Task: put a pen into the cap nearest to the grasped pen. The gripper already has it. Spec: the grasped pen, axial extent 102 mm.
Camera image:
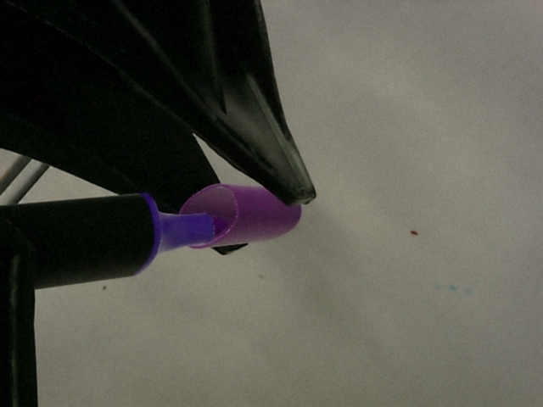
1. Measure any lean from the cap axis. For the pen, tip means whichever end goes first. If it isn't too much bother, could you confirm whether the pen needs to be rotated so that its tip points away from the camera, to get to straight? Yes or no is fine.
Yes
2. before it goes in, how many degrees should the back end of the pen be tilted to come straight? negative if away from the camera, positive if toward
+12°
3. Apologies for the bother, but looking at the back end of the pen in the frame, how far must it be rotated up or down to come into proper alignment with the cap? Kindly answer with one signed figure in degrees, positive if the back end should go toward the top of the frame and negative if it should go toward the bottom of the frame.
+3°
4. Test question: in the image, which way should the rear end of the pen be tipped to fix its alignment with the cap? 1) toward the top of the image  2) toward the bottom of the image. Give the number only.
1
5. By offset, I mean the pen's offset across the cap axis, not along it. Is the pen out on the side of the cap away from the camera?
No
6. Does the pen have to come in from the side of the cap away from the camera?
No
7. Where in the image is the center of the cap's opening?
(206, 217)
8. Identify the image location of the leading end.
(228, 225)
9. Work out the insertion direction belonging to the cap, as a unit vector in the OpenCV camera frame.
[0.65, 0.00, 0.76]
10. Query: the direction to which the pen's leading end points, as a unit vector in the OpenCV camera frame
[0.78, -0.07, 0.62]
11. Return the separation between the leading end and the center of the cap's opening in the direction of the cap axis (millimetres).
3.0
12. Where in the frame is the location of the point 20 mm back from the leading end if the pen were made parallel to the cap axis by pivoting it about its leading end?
(168, 228)
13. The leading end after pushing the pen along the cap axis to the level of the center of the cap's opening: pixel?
(235, 225)
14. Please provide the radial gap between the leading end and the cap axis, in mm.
12.3
